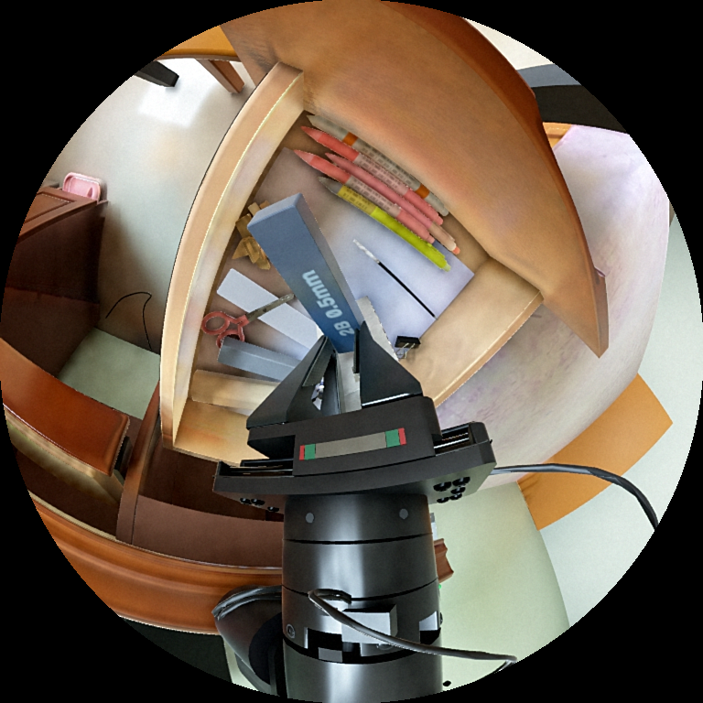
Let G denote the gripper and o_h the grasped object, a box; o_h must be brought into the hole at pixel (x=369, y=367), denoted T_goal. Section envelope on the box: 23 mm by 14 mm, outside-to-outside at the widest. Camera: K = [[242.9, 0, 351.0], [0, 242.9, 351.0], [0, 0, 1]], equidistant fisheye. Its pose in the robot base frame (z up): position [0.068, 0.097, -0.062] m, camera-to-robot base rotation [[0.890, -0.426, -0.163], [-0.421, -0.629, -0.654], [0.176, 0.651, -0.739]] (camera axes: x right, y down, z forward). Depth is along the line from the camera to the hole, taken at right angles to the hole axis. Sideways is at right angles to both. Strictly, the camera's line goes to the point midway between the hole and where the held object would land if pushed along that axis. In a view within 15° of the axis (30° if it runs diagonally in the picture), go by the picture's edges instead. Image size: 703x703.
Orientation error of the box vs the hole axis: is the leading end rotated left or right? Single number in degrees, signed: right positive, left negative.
-1
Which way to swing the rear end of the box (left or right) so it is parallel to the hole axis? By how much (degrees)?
1° left
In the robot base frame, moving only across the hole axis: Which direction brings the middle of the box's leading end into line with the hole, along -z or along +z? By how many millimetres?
13.8 mm +z
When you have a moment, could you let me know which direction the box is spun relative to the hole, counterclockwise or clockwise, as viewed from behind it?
Clockwise
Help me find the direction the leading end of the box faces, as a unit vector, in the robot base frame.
[-0.05, -0.98, -0.20]
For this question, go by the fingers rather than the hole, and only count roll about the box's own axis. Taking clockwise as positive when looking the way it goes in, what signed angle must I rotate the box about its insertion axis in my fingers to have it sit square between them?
-8°
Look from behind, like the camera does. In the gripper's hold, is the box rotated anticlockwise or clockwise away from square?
It's rotated clockwise by 8 degrees.
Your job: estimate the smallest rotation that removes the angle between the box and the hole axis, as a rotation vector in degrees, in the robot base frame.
[-12, 0, 3]
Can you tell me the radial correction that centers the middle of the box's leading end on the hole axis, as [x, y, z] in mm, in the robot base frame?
[2.2, 0.0, 13.8]
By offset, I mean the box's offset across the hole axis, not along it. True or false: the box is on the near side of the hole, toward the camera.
False
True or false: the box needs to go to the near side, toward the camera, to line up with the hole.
True
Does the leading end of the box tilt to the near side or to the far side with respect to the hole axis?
far side
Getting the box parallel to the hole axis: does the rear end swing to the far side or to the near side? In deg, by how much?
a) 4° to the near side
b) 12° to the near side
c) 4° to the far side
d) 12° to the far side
d
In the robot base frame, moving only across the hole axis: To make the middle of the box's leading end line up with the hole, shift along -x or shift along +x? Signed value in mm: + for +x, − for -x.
2.2
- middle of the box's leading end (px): (354, 343)
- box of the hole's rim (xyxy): [351, 352, 388, 382]
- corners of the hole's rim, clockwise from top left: (351, 367), (382, 352), (388, 367), (355, 382)
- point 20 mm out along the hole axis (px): (357, 348)
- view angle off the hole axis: 44°
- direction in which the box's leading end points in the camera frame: [0.33, 0.51, 0.80]
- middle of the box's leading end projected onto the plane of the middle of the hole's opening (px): (362, 355)
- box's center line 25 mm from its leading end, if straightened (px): (337, 316)
